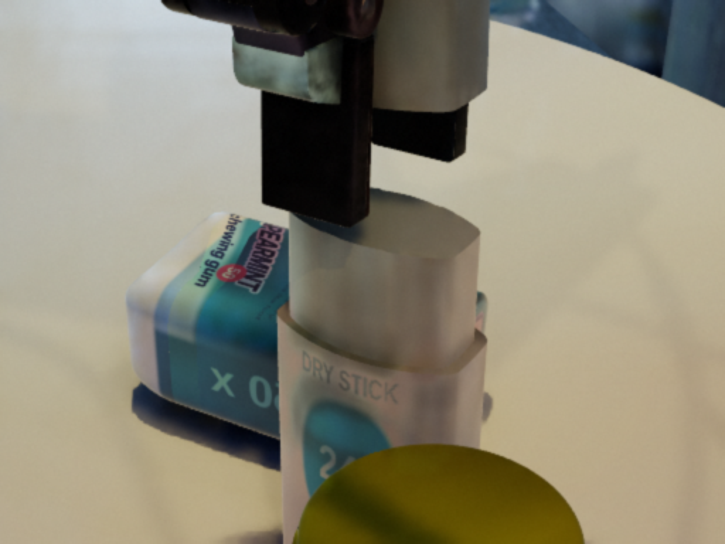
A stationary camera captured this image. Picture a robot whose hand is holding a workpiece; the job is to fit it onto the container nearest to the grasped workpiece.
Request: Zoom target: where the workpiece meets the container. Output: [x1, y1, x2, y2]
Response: [180, 0, 530, 350]
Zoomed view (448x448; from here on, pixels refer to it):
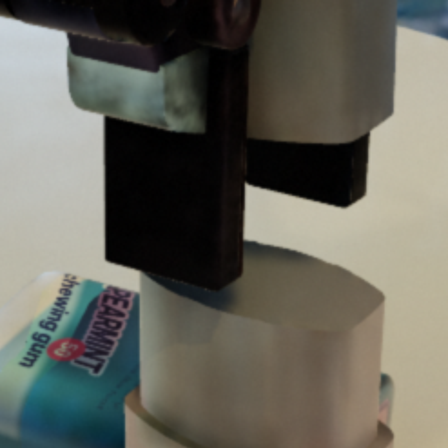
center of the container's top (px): (260, 280)
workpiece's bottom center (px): (247, 101)
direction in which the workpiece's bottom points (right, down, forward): [0.00, 0.87, 0.49]
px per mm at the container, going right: 6.2
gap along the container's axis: 25.9 mm
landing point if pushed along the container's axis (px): (245, 248)
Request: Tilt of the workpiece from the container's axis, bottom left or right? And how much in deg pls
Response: 1° right
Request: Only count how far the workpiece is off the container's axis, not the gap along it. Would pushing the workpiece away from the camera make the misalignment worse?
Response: Yes
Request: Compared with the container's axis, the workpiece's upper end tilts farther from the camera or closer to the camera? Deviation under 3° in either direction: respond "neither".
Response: neither
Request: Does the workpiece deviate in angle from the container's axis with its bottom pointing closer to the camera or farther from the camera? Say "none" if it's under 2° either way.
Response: none
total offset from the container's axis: 11.6 mm
